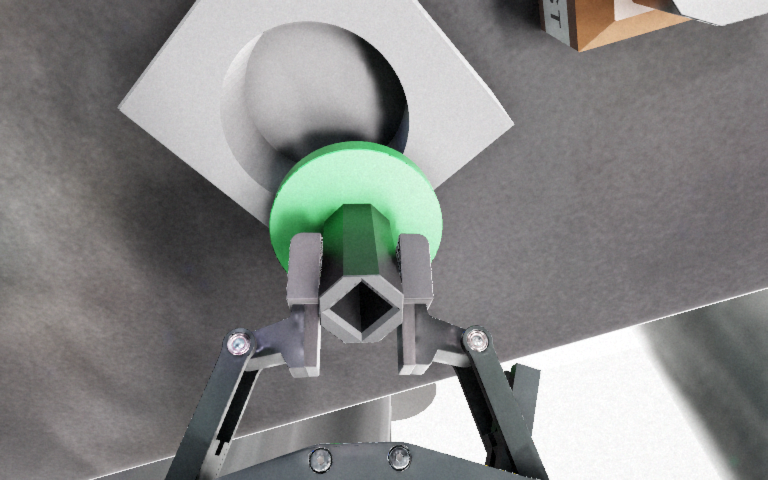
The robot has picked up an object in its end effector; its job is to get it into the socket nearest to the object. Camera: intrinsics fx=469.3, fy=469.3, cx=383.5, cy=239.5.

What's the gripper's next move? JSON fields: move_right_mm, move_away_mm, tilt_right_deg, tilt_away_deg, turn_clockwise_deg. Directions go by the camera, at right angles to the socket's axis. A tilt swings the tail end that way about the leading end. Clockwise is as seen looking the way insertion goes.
{"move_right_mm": -18.8, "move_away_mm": -27.7, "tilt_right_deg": -4, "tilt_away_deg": 5, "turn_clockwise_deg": 0}
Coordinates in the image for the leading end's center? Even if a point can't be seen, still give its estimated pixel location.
[356, 221]
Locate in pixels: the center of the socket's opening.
[315, 123]
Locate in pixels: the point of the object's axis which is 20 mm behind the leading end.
[358, 252]
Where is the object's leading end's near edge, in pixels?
[375, 142]
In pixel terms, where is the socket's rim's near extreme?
[332, 24]
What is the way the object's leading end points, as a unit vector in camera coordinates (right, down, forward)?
[-0.08, -0.48, 0.87]
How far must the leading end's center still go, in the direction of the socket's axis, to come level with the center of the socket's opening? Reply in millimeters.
4.0 mm
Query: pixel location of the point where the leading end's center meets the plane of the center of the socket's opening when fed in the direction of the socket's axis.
[357, 215]
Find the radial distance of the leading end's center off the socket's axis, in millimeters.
33.4
